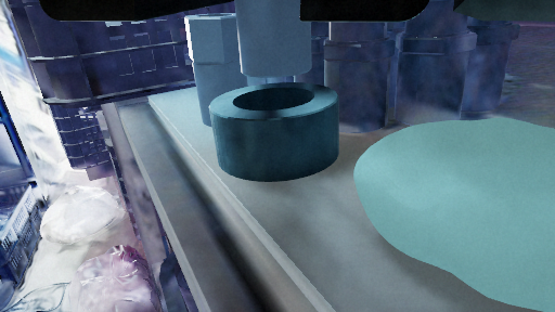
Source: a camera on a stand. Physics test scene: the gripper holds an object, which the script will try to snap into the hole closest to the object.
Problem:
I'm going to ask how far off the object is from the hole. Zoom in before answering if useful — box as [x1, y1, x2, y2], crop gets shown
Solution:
[220, 0, 390, 170]
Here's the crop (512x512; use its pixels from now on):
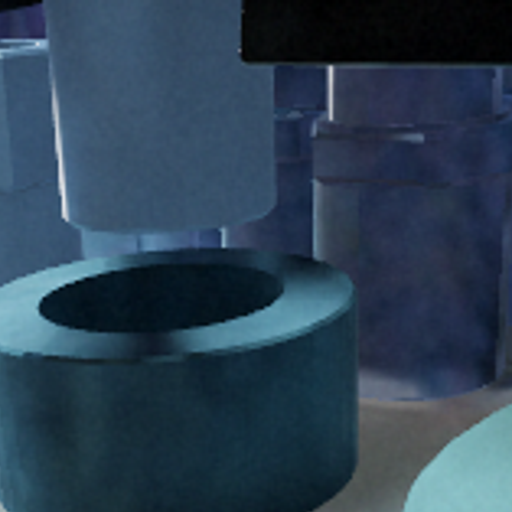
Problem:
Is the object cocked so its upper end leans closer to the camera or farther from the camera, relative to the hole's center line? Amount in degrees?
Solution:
Farther, 2 degrees
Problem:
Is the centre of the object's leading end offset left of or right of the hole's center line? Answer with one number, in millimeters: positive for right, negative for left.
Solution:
2.2
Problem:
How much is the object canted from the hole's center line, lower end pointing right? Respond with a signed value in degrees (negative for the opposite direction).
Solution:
-1
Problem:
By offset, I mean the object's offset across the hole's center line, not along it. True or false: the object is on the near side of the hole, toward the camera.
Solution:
False
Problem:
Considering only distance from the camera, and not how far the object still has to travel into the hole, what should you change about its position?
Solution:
Move it closer to the camera
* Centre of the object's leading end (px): [169, 214]
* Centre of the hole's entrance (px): [160, 294]
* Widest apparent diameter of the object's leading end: 211 px
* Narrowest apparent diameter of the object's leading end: 36 px
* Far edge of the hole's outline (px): [158, 264]
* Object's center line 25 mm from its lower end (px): [159, 30]
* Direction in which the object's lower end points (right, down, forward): [0.06, 0.92, 0.39]
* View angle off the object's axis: 81 degrees
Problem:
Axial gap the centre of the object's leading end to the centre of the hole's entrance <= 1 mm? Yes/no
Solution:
No
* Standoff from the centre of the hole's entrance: 7.9 mm
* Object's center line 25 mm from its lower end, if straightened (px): [155, 30]
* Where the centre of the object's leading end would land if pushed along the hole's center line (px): [174, 267]
